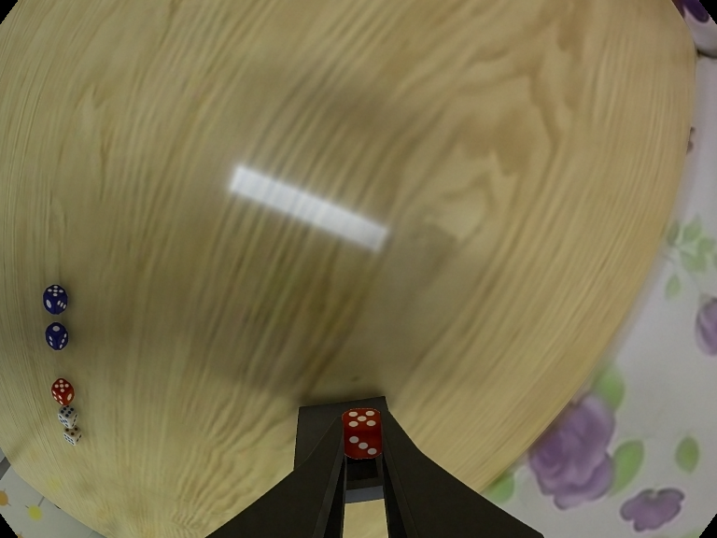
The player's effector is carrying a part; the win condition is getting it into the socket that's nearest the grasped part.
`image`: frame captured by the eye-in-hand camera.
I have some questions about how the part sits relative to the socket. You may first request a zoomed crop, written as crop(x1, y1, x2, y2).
crop(300, 410, 420, 530)
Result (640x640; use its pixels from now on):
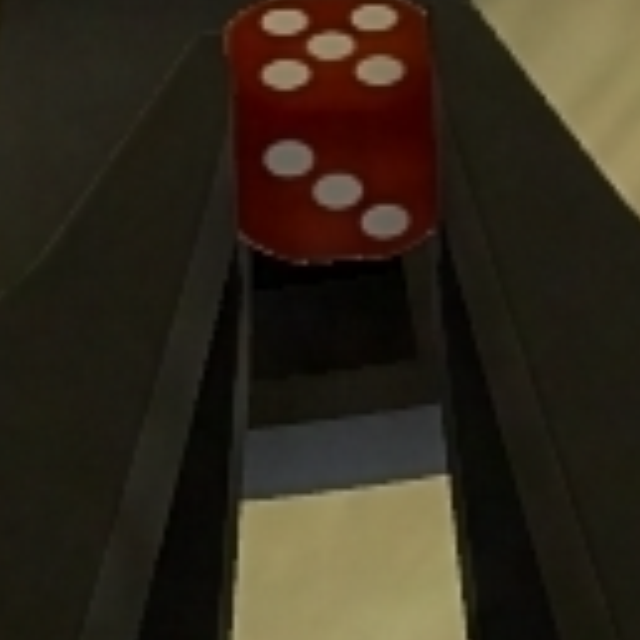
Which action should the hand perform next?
Tilt the part's tail end 6.7 degrees left and 9.8 degrees closer to the camera, pivoting on its leading end. Roll it 2.8 degrees counterclockwise, as seen from its tail end. Shift the part 3.1 mm left and 3.5 mm farther from the camera. Then push it straight in.
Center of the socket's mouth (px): (313, 298)
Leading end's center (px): (336, 198)
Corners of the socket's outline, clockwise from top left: (216, 239), (394, 215), (419, 359), (226, 384)
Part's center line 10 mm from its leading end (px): (332, 90)
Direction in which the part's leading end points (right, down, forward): [0.03, 0.99, 0.14]
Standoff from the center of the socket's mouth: 17.2 mm
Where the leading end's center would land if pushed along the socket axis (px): (361, 325)
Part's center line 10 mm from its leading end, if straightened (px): (318, 109)
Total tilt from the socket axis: 11.9 degrees
